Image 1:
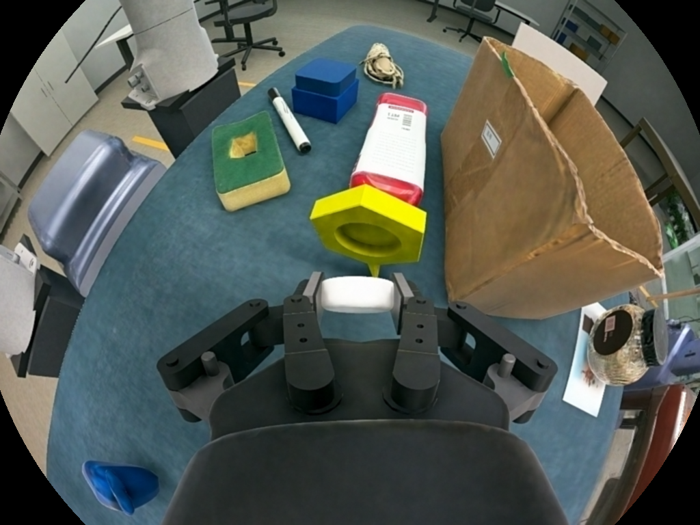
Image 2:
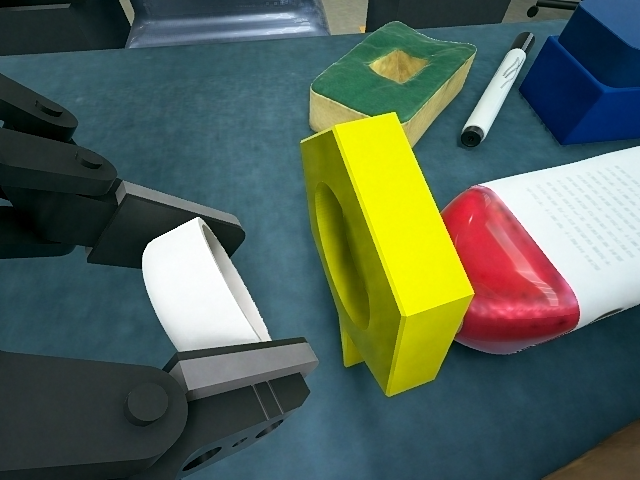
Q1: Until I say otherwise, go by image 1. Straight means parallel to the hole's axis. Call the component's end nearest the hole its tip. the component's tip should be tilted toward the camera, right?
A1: no

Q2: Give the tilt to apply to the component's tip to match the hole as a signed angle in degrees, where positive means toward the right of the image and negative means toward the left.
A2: +11.9°

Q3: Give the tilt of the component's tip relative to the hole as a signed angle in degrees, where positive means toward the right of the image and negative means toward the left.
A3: -11.9°
